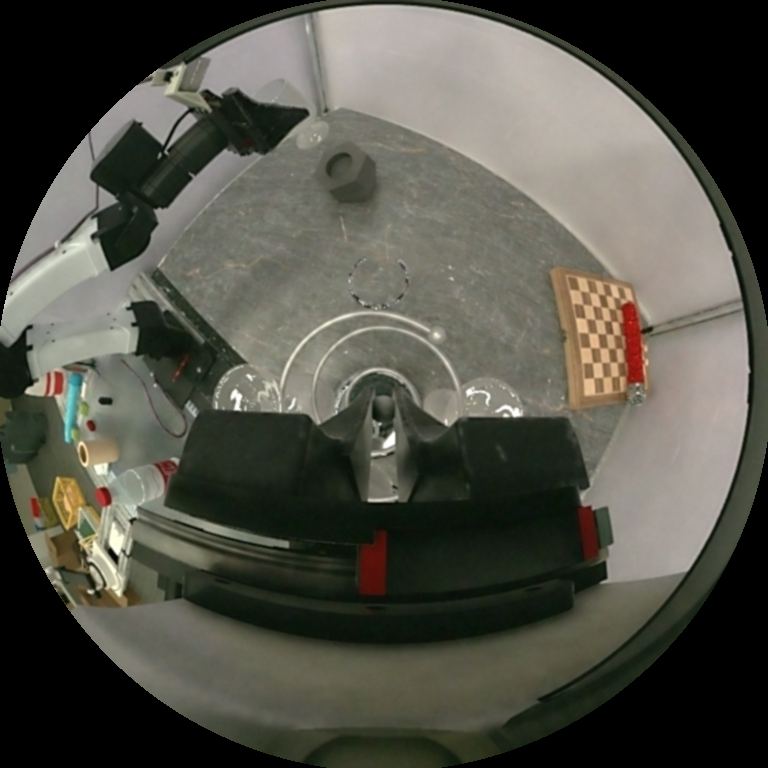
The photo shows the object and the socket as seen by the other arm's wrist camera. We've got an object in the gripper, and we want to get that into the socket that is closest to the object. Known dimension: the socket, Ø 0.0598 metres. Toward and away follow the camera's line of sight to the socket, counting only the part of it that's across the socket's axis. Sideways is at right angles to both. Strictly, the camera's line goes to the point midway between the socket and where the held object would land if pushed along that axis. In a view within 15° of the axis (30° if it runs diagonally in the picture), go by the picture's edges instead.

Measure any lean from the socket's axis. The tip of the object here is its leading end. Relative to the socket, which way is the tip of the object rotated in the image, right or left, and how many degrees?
Left, 5 degrees
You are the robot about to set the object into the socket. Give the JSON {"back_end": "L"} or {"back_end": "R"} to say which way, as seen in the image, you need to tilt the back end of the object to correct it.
{"back_end": "L"}
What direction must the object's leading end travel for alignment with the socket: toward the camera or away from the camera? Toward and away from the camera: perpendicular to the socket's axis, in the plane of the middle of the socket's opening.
away
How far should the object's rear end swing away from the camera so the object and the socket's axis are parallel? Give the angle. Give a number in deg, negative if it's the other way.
-2
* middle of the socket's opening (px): (338, 164)
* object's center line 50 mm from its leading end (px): (293, 118)
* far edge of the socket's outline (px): (330, 158)
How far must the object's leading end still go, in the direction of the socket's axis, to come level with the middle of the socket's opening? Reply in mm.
Unclear from this far: about 111 to 169 mm. A closer look would settle it.
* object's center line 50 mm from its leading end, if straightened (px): (292, 121)
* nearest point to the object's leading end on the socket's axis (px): (297, 136)
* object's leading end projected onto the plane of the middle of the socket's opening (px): (352, 165)
